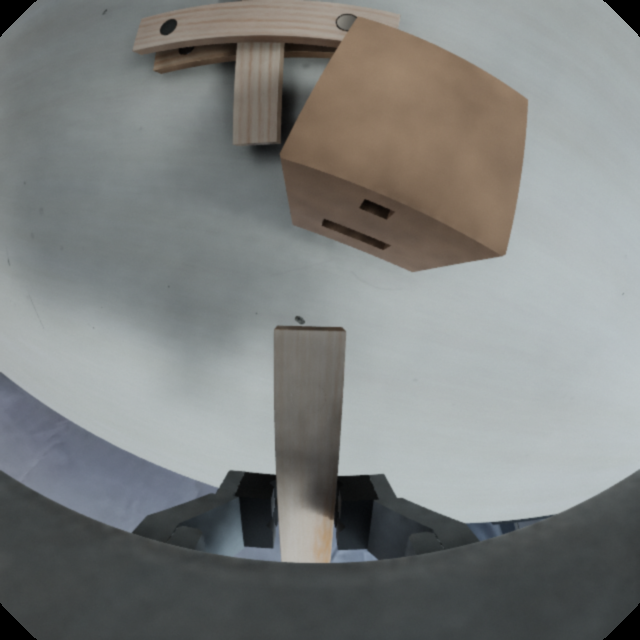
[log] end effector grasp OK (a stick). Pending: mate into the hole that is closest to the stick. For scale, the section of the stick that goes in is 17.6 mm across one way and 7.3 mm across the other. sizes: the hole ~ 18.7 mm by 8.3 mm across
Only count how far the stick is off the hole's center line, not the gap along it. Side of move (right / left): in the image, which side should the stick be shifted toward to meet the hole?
Right
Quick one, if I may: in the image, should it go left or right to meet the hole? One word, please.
right
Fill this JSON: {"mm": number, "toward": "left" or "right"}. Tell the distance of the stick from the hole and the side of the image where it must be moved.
{"mm": 2.4, "toward": "right"}
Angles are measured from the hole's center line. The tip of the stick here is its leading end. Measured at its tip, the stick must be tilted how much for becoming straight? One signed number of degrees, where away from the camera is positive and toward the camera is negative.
+3°
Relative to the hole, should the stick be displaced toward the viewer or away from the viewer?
Away from the viewer
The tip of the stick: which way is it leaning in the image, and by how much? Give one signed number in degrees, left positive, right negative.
18°
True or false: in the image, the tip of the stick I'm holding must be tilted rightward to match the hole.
True
